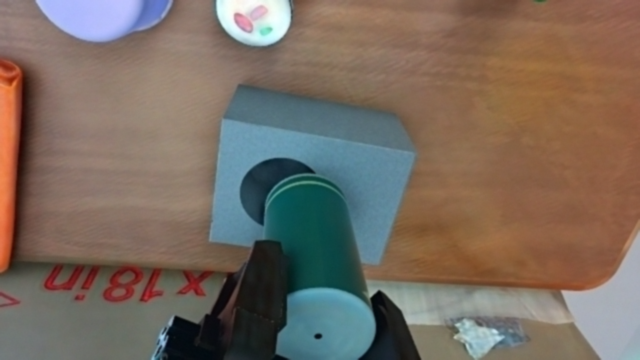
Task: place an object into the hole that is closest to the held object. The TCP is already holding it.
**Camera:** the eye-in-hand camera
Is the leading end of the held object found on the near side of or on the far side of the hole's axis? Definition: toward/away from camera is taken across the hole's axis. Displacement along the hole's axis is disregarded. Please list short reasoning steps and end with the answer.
Leading end at [306, 208], hole at [281, 195]
Gap along the axis ≈ 2.2 mm
Pushed straight in, it lands at [306, 206]
Its miss has a component of 9.8 px to the far side
Scale that way ≈ 1.76 px/mm
Offset = 9.8 / 1.76 = 5.6 mm
Answer: far side
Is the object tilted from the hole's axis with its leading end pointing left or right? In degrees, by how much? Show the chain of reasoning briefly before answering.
Leading end at [306, 208]
50 mm back along its center line: [312, 279]
If it were straight, that would be at [307, 277]
The difference has a component of 5.6 px right
At about 2.58 px/mm, that's 5.6 / 2.58 = 2.2 mm
Its tail end leans asin(2.2 / 50) = 3° that way, so its leading end points left
Answer: 3° left
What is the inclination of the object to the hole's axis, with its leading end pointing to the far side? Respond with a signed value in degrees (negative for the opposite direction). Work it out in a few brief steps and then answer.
Leading end at [306, 208]
50 mm back along its center line: [312, 279]
If it were straight, that would be at [307, 277]
The difference has a component of 2.1 px to the far side
At about 2.0 px/mm, that's 2.1 / 2.0 = 1.0 mm
Its tail end leans asin(1.0 / 50) = 1° that way, so its leading end points to the near side
Answer: -1
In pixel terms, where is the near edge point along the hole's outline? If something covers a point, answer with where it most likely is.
[282, 157]
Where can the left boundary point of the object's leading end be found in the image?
[265, 208]
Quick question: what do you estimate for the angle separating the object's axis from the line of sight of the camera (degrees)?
33
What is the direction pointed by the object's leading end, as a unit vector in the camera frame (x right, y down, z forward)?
[-0.07, -0.49, 0.87]
